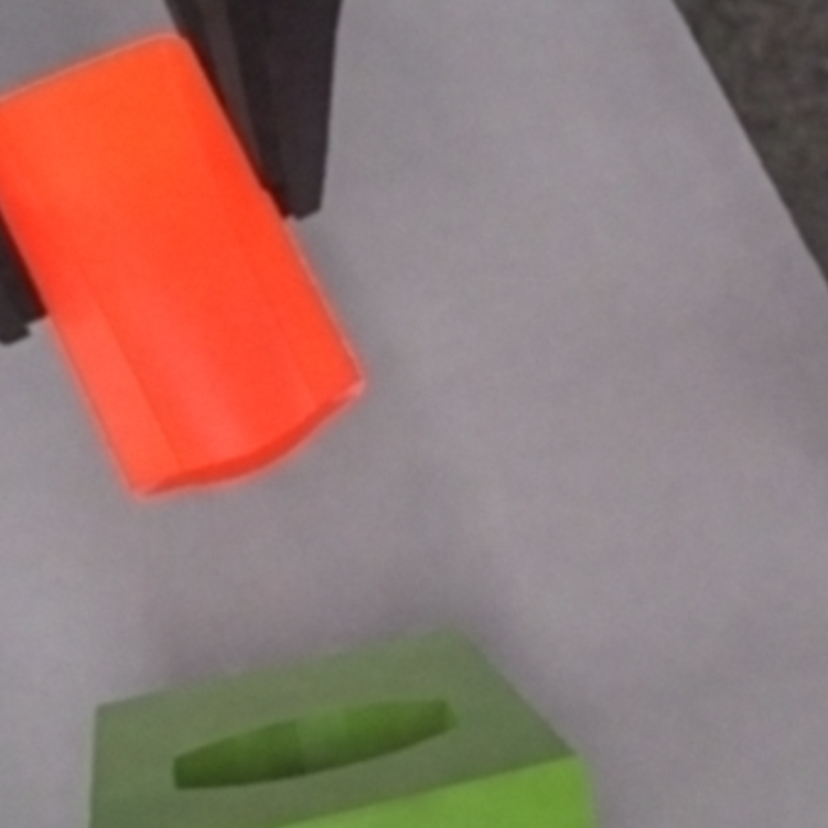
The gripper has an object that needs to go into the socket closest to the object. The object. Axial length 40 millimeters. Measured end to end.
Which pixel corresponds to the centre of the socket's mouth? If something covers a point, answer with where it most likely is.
(316, 742)

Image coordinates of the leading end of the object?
(259, 459)

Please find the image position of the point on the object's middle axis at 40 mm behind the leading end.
(79, 94)

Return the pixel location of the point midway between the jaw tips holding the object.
(150, 241)

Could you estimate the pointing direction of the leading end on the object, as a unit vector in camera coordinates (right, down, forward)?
[0.46, 0.89, -0.09]

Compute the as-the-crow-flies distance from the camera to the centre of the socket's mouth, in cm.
14.5 cm

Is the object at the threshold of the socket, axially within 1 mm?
no

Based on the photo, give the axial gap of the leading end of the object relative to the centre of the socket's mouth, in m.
0.0254 m

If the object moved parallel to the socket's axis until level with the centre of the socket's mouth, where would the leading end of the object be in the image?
(304, 716)

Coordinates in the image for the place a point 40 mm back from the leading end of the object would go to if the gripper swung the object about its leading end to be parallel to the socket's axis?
(186, 34)

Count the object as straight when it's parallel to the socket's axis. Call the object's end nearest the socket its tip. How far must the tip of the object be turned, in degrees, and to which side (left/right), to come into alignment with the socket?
16.0 degrees, left

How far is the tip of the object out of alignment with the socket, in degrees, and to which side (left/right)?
16.0 degrees, right

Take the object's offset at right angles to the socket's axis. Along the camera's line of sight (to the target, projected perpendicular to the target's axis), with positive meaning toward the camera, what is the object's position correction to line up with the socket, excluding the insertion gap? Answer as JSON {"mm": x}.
{"mm": 8.6}

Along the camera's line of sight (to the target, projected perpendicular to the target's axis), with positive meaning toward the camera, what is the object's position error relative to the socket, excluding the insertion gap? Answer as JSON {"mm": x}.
{"mm": -8.6}

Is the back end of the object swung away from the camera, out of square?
Yes

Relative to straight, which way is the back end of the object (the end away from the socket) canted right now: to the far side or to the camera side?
Far side
